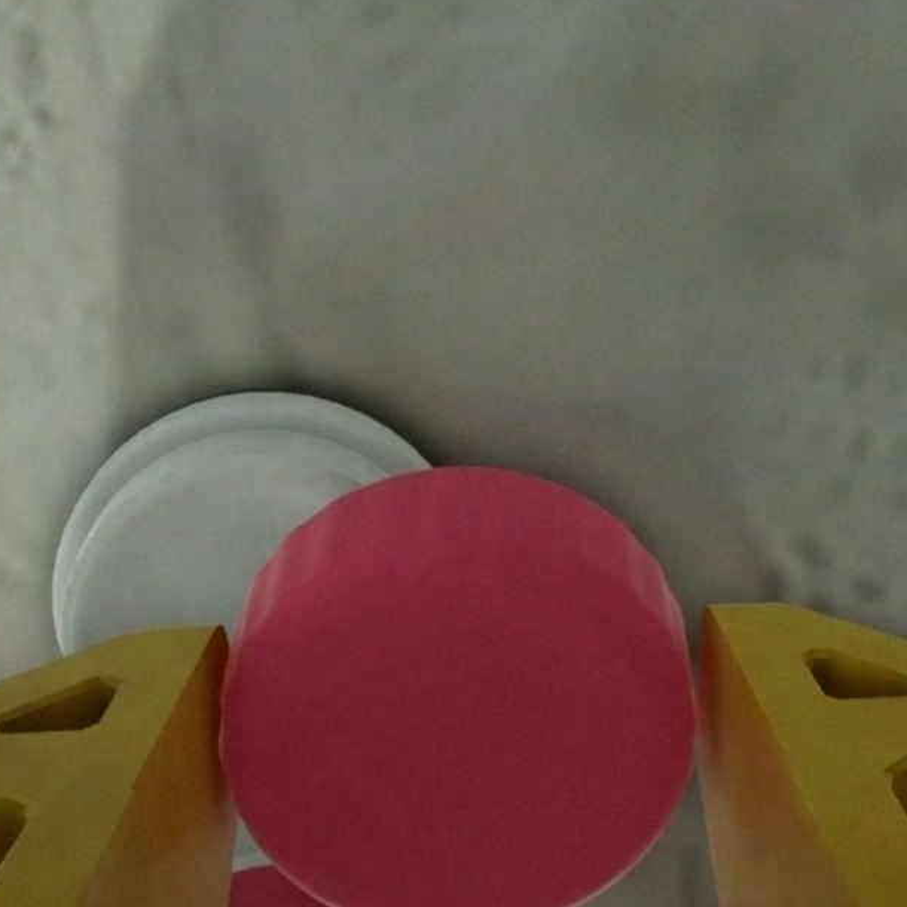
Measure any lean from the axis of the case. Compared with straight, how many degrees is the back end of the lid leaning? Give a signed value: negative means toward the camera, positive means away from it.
+7°
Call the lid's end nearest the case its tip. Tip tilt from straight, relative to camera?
7° toward the camera.
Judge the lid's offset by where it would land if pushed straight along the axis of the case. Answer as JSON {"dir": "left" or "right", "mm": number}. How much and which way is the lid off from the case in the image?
{"dir": "right", "mm": 13}
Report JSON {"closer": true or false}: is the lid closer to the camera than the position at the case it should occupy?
{"closer": true}
